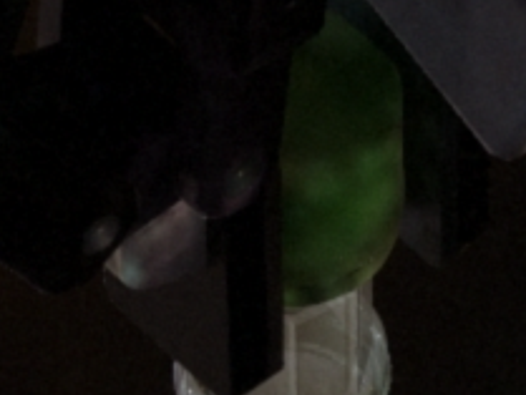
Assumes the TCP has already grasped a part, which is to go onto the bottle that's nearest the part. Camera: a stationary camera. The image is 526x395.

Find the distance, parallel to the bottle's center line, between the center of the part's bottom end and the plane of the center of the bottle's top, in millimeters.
8 mm

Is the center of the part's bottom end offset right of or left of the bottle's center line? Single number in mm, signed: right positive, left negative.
1

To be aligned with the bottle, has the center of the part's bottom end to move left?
Yes

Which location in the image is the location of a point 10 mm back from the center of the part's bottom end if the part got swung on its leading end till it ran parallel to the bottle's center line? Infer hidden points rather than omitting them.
(284, 160)

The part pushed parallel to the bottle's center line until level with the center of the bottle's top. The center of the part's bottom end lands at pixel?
(286, 264)

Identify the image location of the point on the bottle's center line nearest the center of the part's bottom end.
(278, 205)

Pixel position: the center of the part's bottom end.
(285, 218)

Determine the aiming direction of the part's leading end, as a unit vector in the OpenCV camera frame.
[0.00, 0.61, 0.79]

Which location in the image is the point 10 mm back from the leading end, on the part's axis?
(285, 161)

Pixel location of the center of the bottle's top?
(279, 252)

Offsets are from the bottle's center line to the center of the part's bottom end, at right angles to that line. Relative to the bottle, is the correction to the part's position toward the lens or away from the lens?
Away from the lens

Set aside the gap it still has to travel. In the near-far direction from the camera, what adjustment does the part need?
Move it farther from the camera.
